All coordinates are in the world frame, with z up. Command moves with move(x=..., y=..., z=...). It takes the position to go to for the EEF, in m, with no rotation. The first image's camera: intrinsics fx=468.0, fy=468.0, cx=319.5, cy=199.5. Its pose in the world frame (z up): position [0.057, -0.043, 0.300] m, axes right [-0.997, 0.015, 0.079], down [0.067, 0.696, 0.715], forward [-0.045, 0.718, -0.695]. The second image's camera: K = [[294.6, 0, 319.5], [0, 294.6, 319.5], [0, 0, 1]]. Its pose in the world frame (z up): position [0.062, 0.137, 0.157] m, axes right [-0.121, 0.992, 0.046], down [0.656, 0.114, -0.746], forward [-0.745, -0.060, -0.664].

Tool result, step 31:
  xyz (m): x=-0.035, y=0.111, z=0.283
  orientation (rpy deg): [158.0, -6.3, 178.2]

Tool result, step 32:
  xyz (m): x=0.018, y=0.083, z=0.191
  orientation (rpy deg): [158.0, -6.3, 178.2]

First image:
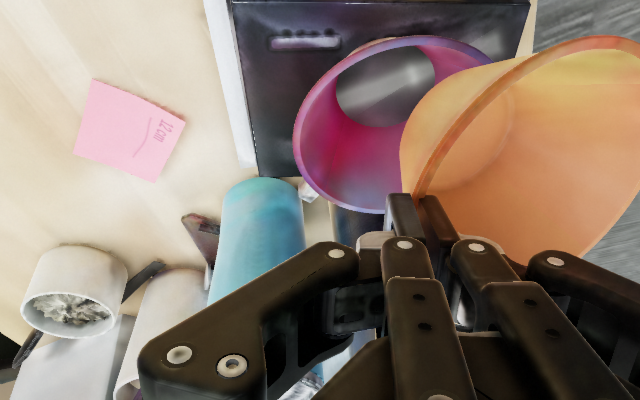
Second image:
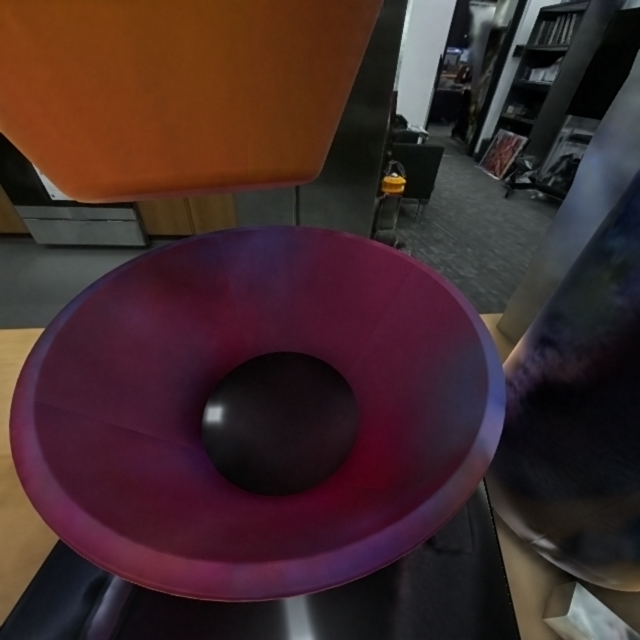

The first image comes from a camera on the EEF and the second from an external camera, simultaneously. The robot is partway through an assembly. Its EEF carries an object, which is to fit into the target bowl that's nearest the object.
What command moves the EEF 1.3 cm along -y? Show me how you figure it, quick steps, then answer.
Now at x=0.018, y=0.083, z=0.191
Move by x=0.000, y=-0.013, z=0.000
x: 0.018 + 0.000 = 0.018
y: 0.083 - 0.013 = 0.070
z: 0.191 + 0.000 = 0.191
Final answer: move(x=0.018, y=0.070, z=0.191)
